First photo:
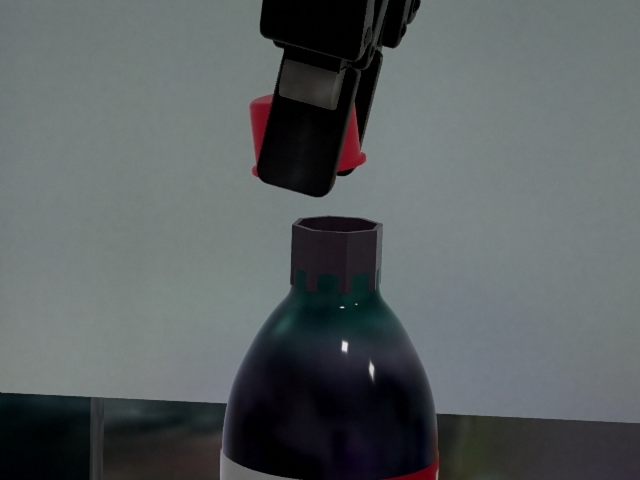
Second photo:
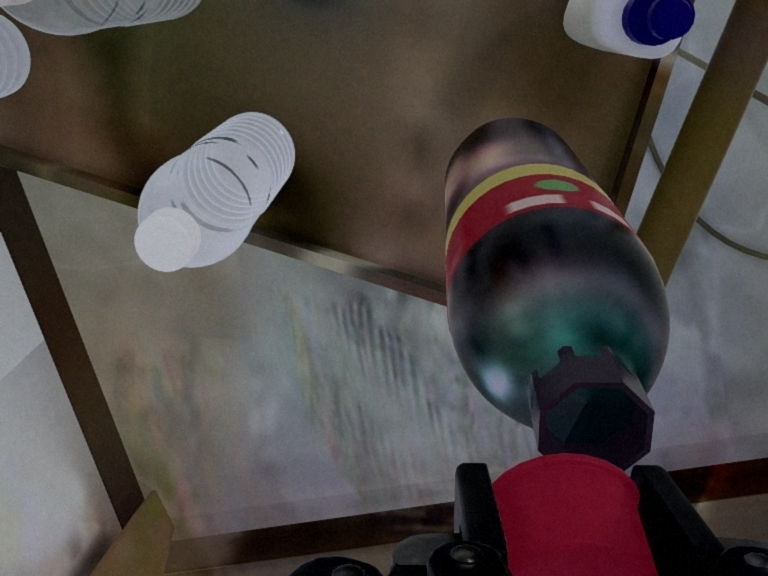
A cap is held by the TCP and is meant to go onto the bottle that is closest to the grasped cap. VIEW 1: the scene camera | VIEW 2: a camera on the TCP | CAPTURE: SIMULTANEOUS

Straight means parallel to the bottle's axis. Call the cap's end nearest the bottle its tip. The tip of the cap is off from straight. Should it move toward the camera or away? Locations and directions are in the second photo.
away
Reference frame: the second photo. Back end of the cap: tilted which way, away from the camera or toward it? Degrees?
Away from the camera, 8.9°
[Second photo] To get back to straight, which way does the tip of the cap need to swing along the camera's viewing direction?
Away from the camera
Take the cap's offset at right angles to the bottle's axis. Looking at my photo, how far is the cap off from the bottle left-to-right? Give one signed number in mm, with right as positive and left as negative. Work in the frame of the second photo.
-12 mm
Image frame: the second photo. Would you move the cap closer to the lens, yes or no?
Yes
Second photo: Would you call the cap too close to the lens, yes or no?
No
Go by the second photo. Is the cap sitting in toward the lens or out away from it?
out
